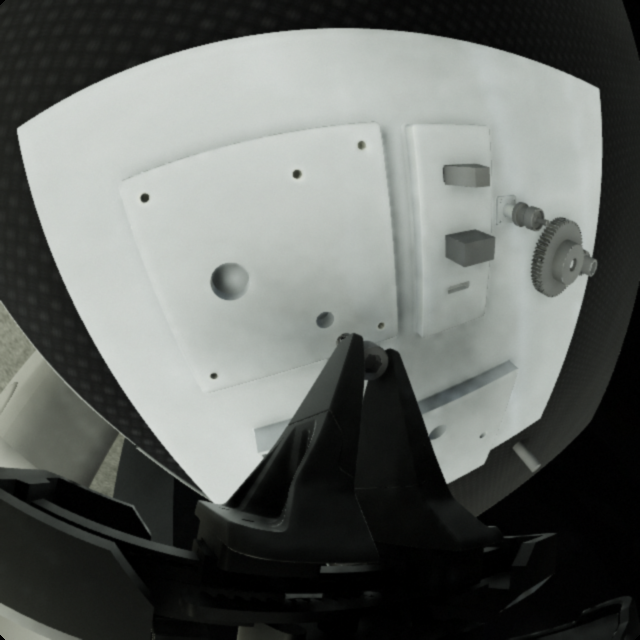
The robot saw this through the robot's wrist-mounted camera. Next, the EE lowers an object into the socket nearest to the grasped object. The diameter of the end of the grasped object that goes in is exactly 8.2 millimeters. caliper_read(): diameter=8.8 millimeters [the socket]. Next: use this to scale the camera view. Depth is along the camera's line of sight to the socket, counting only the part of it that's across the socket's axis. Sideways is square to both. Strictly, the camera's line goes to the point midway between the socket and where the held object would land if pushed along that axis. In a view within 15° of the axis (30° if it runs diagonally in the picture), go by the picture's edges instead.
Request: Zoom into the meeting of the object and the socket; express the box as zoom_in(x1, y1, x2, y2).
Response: zoom_in(270, 290, 400, 420)
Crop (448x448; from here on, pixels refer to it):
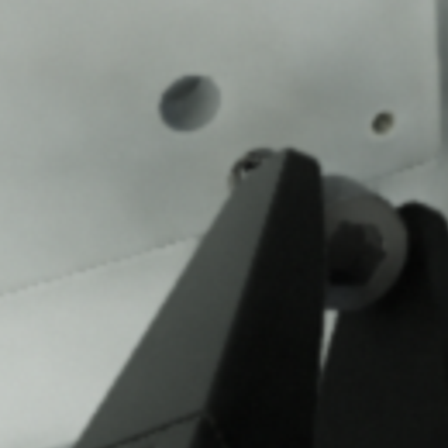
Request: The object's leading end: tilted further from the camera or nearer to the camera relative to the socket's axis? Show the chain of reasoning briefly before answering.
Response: Leading end at (258, 178)
20 mm back along its center line: (322, 230)
If it were straight, that would be at (318, 273)
The difference has a component of 29.5 px nearer to the camera
At about 6.57 px/mm, that's 29.5 / 6.57 = 4.5 mm
Its rear end leans asin(4.5 / 20) = 13° that way, so its leading end points further from the camera
So: Further
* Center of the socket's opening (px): (191, 104)
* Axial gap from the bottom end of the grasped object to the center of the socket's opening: 20.6 mm
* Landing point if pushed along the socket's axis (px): (209, 102)
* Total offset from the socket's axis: 2.7 mm
